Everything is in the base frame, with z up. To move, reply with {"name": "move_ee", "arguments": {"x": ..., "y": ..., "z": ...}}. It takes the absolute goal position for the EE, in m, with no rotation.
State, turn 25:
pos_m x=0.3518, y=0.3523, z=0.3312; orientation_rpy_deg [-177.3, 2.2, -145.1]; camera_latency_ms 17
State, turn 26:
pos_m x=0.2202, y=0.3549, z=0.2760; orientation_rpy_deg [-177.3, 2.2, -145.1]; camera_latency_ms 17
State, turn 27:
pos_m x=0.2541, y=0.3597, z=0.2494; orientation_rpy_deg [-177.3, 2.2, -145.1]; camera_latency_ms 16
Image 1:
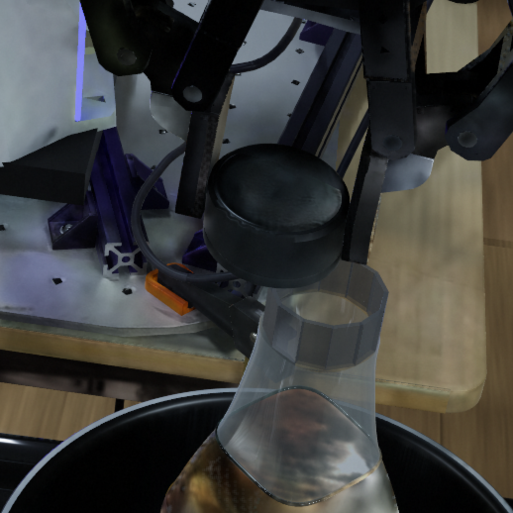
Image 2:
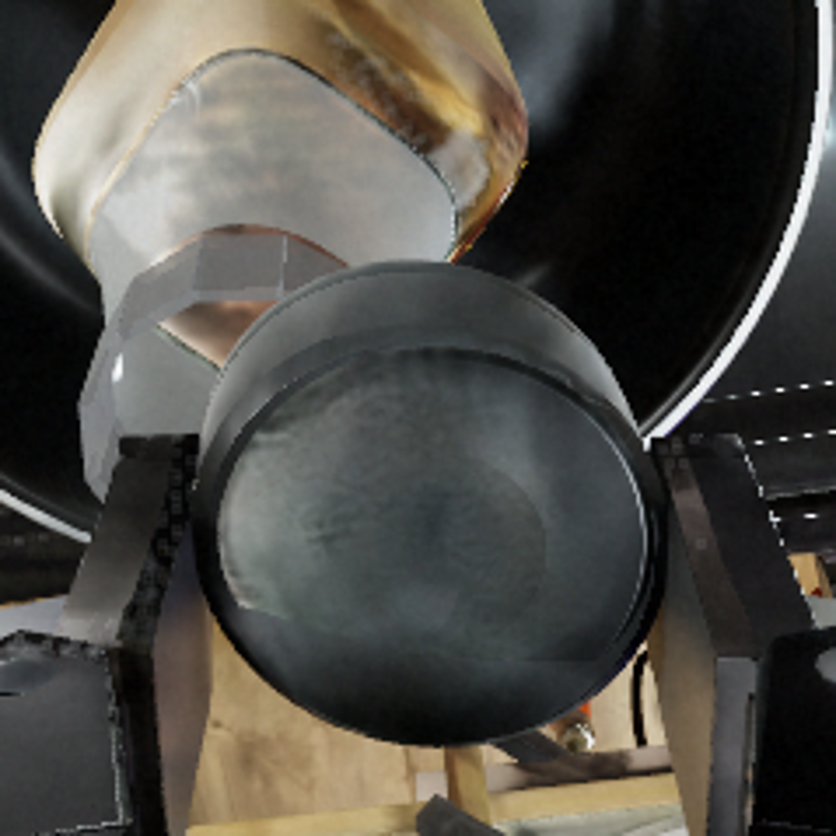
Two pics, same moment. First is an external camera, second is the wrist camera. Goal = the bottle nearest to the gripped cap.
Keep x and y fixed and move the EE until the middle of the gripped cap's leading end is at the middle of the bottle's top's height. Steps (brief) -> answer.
Now at x=0.2541, y=0.3597, z=0.2494
Move by x=0.0000, y=0.0000, z=-0.0177
x: 0.2541 + 0.0000 = 0.2541
y: 0.3597 + 0.0000 = 0.3597
z: 0.2494 - 0.0177 = 0.2317
=> {"name": "move_ee", "arguments": {"x": 0.2541, "y": 0.3597, "z": 0.2317}}

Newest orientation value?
[-177.3, 2.2, -145.1]

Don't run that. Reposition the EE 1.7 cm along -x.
{"name": "move_ee", "arguments": {"x": 0.2371, "y": 0.3597, "z": 0.2494}}

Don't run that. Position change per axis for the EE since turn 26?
x=0.0339, y=0.0048, z=-0.0266
